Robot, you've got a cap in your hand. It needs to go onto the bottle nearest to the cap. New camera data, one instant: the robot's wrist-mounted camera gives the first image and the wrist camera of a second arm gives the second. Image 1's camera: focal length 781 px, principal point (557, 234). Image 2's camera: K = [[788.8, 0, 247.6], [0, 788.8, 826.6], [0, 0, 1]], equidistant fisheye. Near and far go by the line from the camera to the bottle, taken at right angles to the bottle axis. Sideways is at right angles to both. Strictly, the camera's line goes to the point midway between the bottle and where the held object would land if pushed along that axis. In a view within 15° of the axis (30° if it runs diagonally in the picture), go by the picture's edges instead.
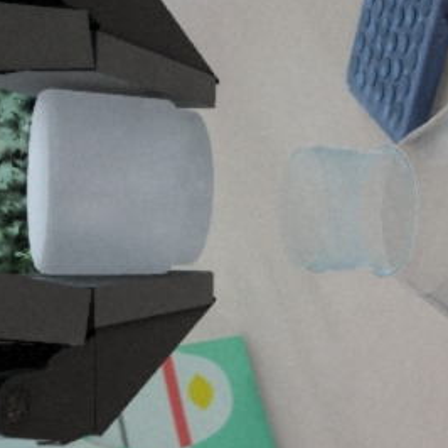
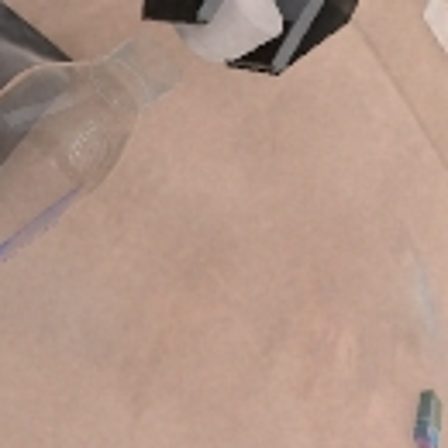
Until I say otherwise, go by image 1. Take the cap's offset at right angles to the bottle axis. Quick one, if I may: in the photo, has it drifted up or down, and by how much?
Up, 3.3 mm
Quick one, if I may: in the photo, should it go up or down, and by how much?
Down, 3.3 mm
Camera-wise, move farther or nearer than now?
Nearer
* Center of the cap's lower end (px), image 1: (191, 188)
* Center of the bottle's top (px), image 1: (311, 208)
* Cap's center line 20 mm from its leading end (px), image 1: (68, 182)
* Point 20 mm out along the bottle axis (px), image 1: (209, 206)
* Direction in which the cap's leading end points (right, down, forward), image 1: [0.77, 0.01, 0.64]
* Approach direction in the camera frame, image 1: [0.77, 0.00, 0.64]
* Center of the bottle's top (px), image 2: (153, 63)
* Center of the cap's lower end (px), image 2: (197, 31)
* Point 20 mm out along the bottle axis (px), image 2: (196, 36)
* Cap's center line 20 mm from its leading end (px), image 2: (244, 4)
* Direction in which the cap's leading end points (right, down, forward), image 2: [-0.78, -0.03, 0.62]
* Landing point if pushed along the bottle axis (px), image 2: (147, 63)
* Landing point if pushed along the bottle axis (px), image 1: (307, 192)
